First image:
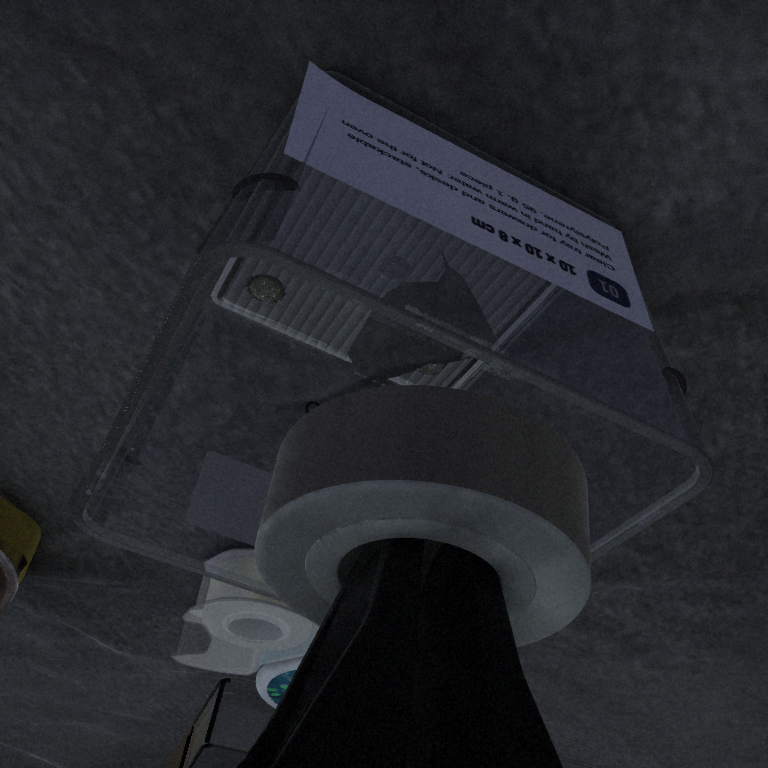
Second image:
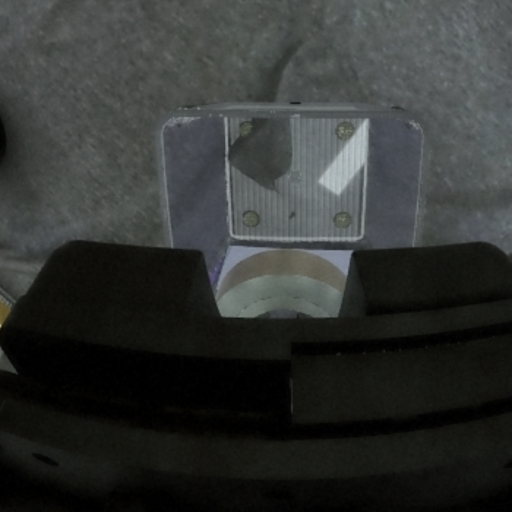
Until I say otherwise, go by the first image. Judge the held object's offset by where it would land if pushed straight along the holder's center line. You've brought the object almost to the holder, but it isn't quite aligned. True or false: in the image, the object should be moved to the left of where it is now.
True
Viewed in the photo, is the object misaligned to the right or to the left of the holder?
Right
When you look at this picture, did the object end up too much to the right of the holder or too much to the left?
right
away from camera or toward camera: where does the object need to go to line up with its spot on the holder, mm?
away from camera, 22 mm
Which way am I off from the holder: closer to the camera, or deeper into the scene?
Closer to the camera.
